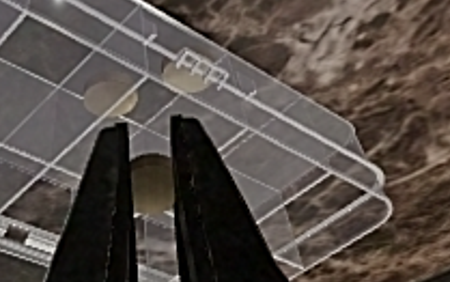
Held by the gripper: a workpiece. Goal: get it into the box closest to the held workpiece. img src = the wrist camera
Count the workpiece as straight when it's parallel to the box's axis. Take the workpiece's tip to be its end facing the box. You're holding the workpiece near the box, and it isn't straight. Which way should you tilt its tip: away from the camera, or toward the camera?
toward

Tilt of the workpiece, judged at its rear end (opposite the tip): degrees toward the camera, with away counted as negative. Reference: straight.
12.5°

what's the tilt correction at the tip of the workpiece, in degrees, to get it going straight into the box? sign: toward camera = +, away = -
+12.5°

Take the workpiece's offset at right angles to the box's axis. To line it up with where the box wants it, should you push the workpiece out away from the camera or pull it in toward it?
Pull in

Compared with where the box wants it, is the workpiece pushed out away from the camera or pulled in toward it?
Pushed out
